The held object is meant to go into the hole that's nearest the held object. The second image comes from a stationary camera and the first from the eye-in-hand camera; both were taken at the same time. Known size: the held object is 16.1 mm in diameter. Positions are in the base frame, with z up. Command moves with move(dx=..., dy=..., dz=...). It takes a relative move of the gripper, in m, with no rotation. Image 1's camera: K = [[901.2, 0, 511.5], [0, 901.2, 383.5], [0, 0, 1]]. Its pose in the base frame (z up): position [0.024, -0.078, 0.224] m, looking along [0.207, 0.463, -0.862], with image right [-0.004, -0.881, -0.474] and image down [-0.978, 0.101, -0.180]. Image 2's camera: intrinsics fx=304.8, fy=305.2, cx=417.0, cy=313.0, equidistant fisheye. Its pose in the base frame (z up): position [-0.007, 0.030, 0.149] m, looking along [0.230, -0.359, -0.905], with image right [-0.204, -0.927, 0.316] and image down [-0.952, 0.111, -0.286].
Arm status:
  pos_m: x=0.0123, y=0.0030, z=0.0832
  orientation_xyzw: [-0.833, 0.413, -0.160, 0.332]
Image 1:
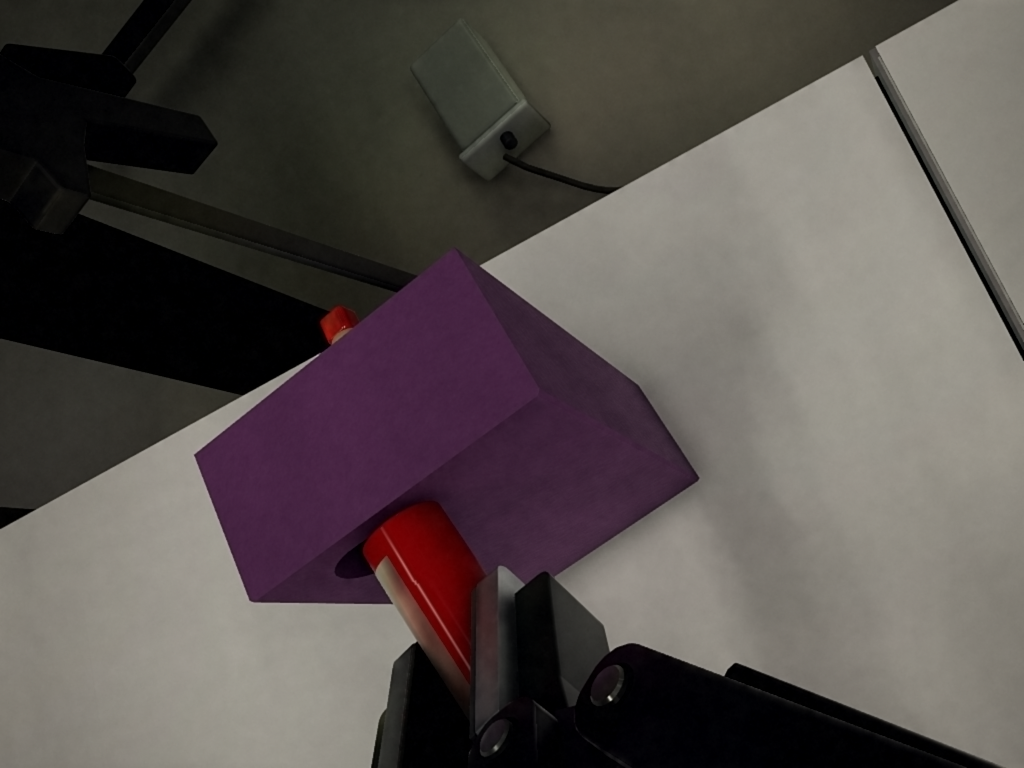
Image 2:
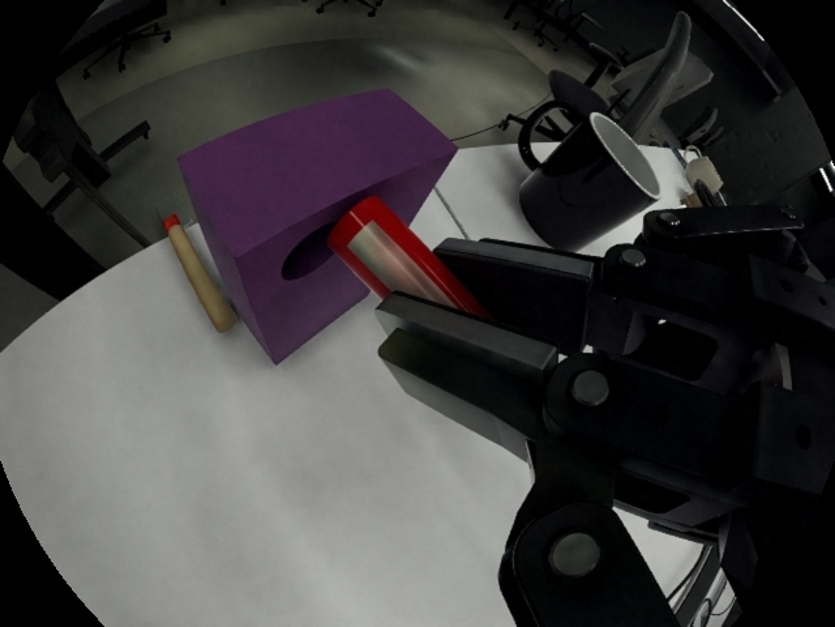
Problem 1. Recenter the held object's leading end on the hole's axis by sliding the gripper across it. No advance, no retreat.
move(dx=-0.0047, dy=0.0078, dz=-0.0073)
